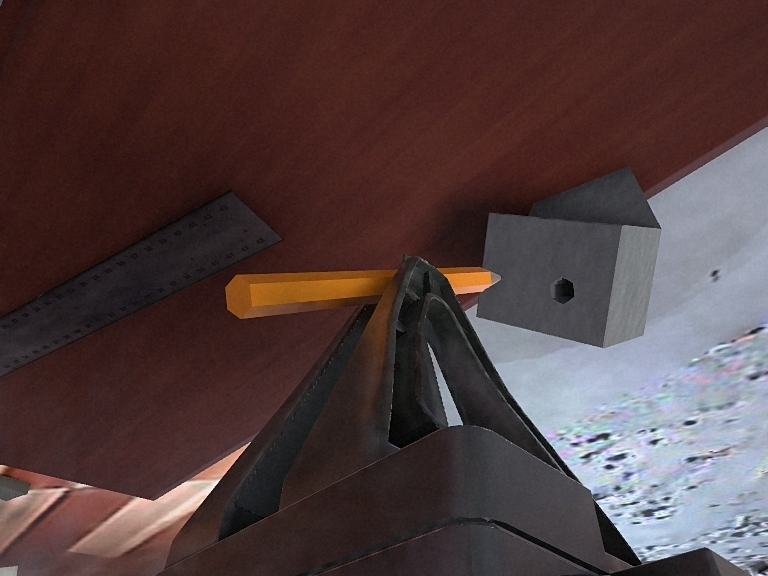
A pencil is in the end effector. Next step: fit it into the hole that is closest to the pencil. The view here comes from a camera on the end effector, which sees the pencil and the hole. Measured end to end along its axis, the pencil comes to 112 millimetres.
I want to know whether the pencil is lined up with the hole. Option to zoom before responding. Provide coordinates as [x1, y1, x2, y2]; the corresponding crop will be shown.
[410, 210, 600, 400]
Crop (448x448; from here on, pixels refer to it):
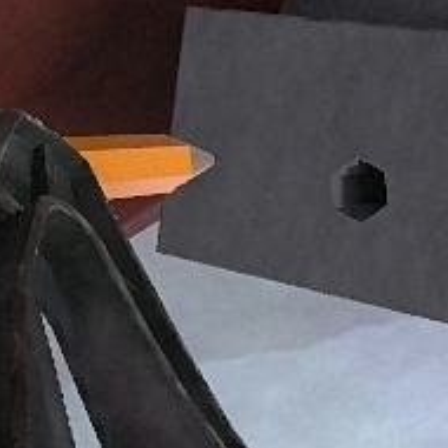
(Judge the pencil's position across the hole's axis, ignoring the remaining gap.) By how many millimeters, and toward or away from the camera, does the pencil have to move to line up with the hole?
7.0 mm toward the camera.
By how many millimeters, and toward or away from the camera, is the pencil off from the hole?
7.0 mm away from the camera.
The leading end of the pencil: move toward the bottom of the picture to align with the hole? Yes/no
Yes
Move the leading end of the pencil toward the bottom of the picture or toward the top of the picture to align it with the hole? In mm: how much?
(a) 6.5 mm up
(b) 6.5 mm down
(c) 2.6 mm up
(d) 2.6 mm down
b
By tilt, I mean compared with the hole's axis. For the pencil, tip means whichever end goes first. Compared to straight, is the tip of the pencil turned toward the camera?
No
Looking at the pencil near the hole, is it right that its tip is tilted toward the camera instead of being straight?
No
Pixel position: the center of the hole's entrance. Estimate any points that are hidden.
(358, 190)
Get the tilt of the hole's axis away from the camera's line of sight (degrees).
25°
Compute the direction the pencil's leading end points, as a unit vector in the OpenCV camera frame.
[0.59, -0.05, 0.80]
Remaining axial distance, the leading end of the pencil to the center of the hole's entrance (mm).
28.7 mm
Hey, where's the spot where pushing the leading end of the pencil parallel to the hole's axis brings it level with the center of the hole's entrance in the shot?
(313, 153)
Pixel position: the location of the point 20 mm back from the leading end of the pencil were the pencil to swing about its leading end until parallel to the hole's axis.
(142, 164)
